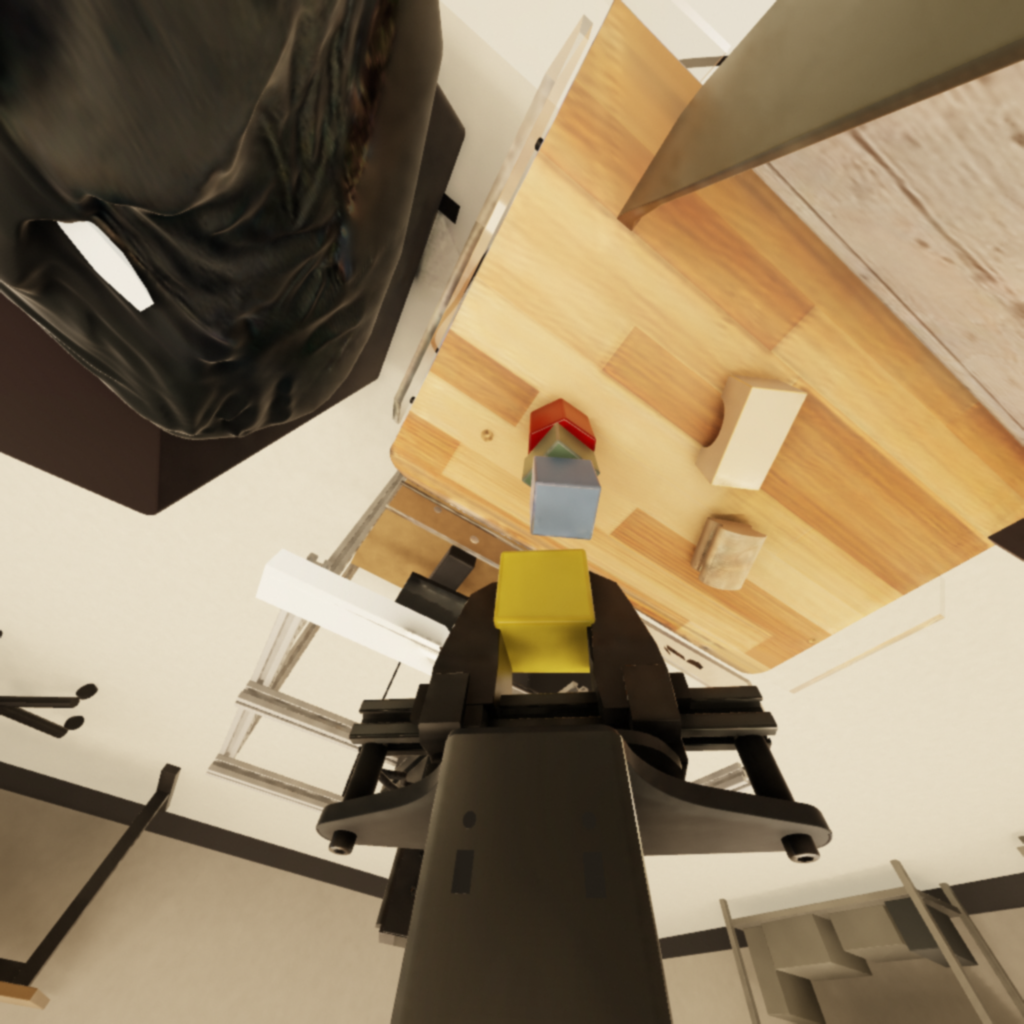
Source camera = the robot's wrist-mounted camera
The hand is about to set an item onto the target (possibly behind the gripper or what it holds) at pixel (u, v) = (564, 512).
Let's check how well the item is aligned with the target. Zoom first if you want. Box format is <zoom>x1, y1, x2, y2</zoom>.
<zoom>420, 410, 720, 710</zoom>
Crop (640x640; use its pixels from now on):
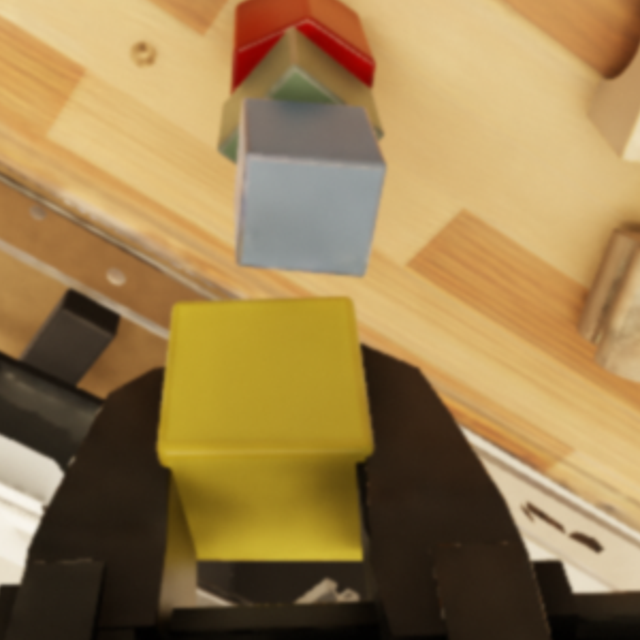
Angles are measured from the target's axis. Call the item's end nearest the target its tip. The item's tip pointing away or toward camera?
toward
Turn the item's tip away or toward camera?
away
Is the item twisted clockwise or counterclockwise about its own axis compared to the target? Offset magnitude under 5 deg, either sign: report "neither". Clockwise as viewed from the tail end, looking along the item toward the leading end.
Counterclockwise
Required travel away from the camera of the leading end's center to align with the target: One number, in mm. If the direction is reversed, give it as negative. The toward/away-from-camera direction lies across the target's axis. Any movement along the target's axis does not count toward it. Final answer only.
-0.8
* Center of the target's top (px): (307, 219)
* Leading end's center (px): (267, 355)
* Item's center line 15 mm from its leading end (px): (267, 429)
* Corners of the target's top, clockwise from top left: (244, 153), (389, 164), (366, 280), (234, 268)
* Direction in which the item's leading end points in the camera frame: [0.07, -0.63, 0.77]
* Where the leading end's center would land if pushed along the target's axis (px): (270, 223)
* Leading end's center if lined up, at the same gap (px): (315, 352)
